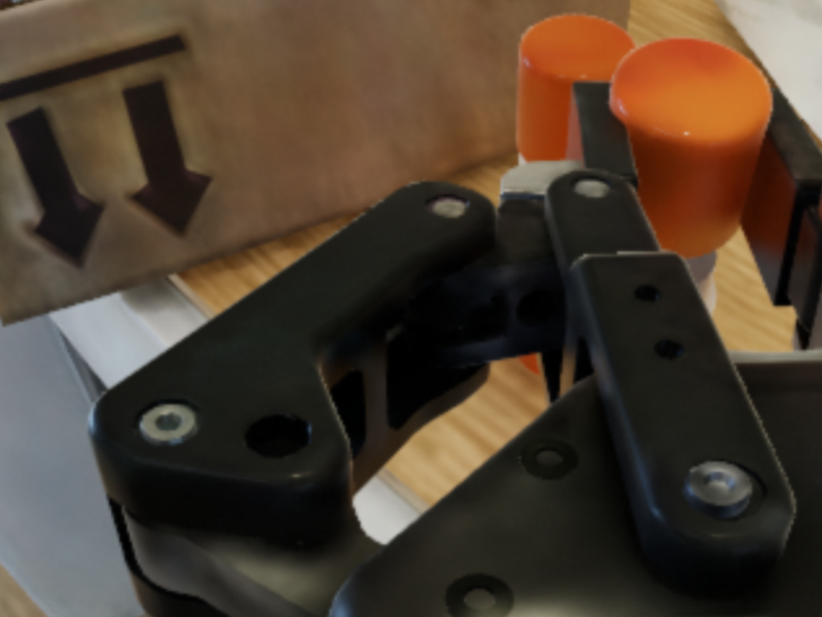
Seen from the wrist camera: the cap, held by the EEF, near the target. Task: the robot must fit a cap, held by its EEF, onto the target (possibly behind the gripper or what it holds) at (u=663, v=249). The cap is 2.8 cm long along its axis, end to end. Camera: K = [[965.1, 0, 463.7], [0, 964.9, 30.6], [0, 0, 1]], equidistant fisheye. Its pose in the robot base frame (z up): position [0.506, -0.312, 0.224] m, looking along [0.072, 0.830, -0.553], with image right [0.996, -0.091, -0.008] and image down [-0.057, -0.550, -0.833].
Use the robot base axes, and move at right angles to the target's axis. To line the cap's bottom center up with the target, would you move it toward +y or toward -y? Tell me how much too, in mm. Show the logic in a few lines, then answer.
Move to the right ≈ 0.3 mm, along [0.93, -0.37, 0.00]
Move further from the camera ≈ 4.7 mm, along [0.37, 0.93, 0.00]
y: 0.3 × -0.37 + 4.7 × 0.93 = 4.3 mm
Final answer: 4.3 mm +y
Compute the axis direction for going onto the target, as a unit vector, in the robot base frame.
[0.00, 0.00, -1.00]
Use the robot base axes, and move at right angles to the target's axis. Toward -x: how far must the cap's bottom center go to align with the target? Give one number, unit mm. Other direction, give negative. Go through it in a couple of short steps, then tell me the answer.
Move to the right ≈ 0.3 mm, along [0.93, -0.37, 0.00]
Move further from the camera ≈ 4.7 mm, along [0.37, 0.93, 0.00]
x: 0.3 × 0.93 + 4.7 × 0.37 = 2.0 mm
Final answer: -2.0
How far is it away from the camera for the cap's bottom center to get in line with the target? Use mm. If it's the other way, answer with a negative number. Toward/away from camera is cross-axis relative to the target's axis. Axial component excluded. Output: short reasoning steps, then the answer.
Bottom at (669, 202), target at (663, 249)
Gap along the axis ≈ 16.9 mm
Pushed straight on, it lands at (658, 266)
Its miss has a component of 17.8 px nearer to the camera
Scale that way ≈ 3.77 px/mm
Offset = 17.8 / 3.77 = 4.7 mm
Final answer: 4.7
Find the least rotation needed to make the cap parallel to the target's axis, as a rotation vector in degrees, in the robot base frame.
[-5, 0, 0]
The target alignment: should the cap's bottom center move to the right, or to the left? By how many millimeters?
0.3 mm right
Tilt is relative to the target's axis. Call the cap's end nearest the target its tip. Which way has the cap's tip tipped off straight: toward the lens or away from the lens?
Away from the lens, by 4°.
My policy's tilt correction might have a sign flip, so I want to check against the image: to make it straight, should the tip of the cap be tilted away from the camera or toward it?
The tip should be tilted toward the camera.
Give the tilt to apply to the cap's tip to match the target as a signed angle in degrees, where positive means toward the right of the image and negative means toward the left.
+2°
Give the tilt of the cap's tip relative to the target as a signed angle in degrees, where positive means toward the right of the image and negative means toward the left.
-2°
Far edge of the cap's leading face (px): (679, 151)
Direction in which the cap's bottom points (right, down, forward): [0.00, 0.79, 0.62]
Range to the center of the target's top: 18.8 cm
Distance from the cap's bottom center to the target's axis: 4.7 mm
